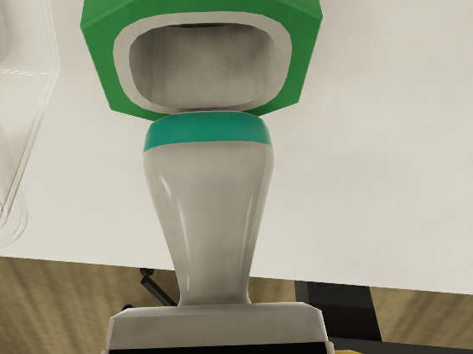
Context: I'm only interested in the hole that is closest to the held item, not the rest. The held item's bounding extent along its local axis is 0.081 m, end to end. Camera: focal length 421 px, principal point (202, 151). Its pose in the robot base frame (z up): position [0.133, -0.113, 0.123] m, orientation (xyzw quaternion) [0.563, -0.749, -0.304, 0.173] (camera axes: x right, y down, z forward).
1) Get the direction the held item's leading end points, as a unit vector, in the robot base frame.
[0.47, -0.04, -0.88]
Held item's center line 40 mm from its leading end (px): (215, 321)

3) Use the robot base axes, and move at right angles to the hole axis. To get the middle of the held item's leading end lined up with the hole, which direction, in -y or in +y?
-y
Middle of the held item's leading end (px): (206, 125)
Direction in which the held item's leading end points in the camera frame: [-0.03, -0.93, 0.38]
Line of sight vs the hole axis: 49.2 degrees

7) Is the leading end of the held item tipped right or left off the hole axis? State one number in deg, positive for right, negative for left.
-0.1
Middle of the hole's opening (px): (202, 70)

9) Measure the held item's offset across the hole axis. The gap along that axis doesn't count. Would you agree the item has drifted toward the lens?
No

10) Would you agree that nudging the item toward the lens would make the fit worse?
No
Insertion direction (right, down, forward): [-0.03, -0.87, 0.50]
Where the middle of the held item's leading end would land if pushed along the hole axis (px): (206, 107)

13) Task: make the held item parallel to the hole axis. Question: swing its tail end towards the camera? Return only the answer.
Yes

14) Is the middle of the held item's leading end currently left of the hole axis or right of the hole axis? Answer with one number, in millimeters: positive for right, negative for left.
0

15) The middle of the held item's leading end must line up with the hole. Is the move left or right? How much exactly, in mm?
0 mm
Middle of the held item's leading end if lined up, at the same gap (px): (203, 90)
